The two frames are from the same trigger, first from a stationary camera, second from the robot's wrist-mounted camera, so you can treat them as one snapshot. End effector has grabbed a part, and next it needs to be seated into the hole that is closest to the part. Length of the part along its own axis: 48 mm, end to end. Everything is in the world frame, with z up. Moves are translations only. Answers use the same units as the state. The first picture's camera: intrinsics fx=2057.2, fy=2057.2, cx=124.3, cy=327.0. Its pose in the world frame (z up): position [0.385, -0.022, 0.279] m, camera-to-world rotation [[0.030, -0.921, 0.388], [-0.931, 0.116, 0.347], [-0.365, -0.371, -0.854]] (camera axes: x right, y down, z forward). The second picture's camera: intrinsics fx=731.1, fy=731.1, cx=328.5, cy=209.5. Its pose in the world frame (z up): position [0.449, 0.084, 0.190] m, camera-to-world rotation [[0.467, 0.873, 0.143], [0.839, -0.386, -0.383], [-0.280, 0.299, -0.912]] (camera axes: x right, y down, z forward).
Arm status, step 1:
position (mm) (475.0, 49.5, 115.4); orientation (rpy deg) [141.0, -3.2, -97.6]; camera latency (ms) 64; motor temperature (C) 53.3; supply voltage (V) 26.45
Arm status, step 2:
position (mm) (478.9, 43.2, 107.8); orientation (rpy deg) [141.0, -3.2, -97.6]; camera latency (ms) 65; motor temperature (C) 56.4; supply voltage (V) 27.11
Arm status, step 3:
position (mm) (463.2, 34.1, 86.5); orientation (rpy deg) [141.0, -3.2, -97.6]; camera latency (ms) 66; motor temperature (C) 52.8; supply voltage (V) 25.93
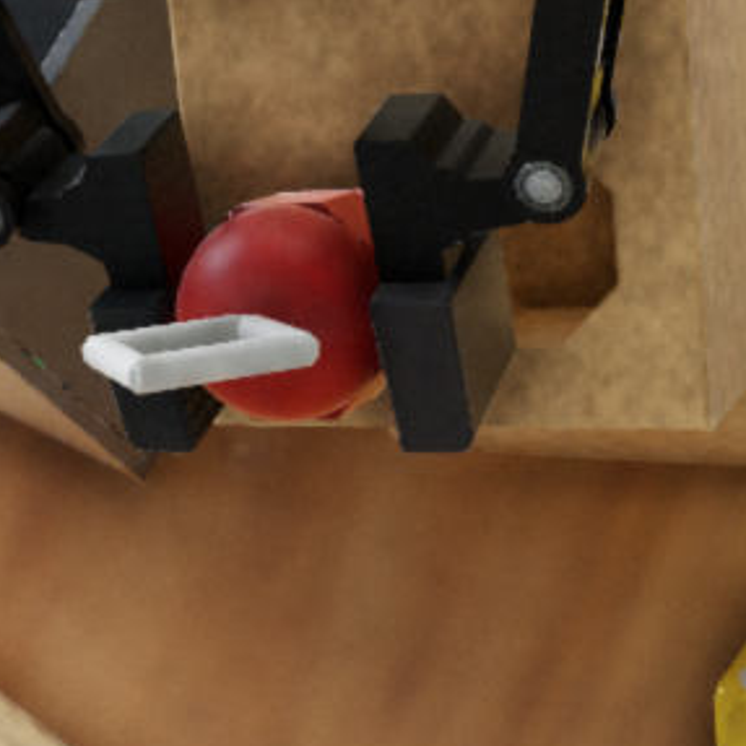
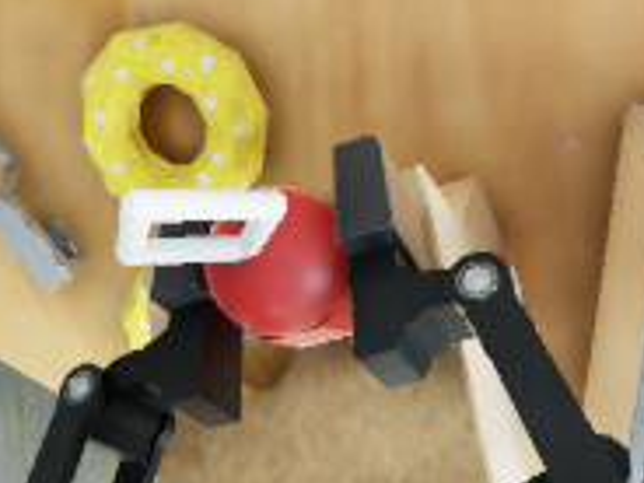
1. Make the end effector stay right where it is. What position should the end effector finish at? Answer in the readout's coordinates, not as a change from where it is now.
(463.2, 34.1, 86.5)
